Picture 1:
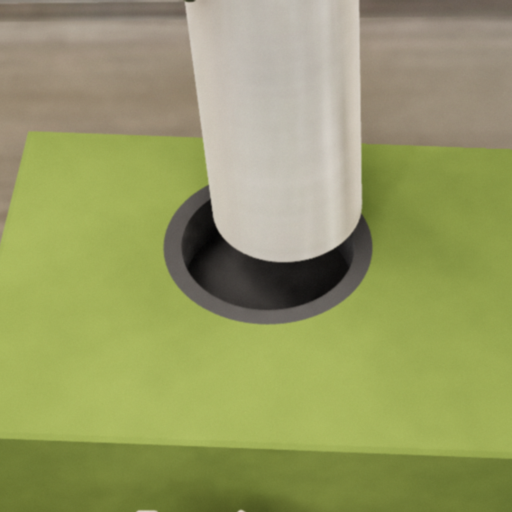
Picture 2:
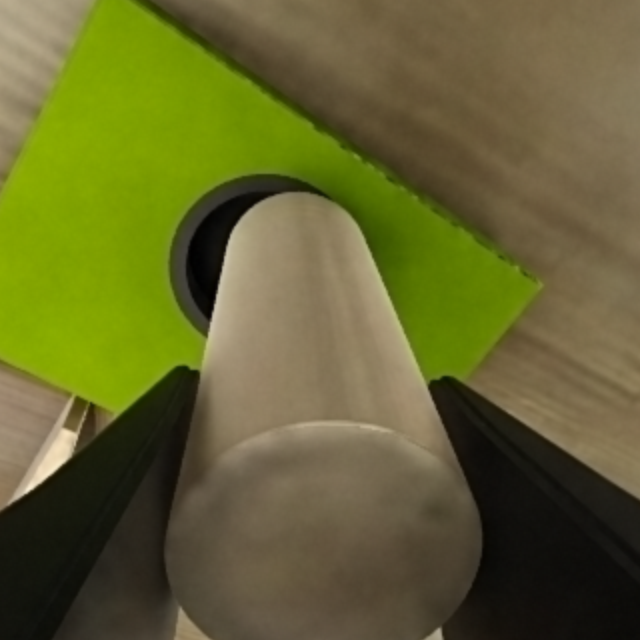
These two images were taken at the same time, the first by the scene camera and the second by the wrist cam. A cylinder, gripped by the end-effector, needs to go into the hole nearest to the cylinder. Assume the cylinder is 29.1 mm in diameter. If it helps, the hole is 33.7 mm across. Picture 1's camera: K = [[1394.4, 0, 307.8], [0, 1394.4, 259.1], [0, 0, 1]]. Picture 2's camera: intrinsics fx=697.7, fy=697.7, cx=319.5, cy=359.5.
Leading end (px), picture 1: (287,206)
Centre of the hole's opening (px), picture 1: (268,243)
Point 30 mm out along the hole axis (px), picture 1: (267,129)
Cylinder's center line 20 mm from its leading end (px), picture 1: (281,131)
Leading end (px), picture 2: (297,262)
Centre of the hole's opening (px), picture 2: (266,270)
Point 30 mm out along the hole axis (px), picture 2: (274,328)
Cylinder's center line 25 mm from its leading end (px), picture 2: (301,306)
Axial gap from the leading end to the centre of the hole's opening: 4 mm
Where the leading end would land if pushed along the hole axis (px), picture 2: (295,255)
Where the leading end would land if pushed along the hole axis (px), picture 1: (287,222)
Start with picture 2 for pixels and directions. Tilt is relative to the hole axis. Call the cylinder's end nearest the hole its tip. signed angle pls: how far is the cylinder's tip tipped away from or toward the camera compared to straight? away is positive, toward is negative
+2°
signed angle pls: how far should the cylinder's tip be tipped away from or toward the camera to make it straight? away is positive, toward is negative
-2°
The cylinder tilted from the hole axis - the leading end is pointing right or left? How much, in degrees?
Right, 3 degrees
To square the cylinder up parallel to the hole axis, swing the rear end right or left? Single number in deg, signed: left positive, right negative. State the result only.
-3
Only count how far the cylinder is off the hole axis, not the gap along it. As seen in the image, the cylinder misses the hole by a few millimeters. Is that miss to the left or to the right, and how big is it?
To the right, 7 mm
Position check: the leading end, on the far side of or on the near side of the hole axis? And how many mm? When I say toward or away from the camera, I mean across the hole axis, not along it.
Near side, 2 mm
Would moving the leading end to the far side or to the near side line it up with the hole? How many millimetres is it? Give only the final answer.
Far side, 2 mm
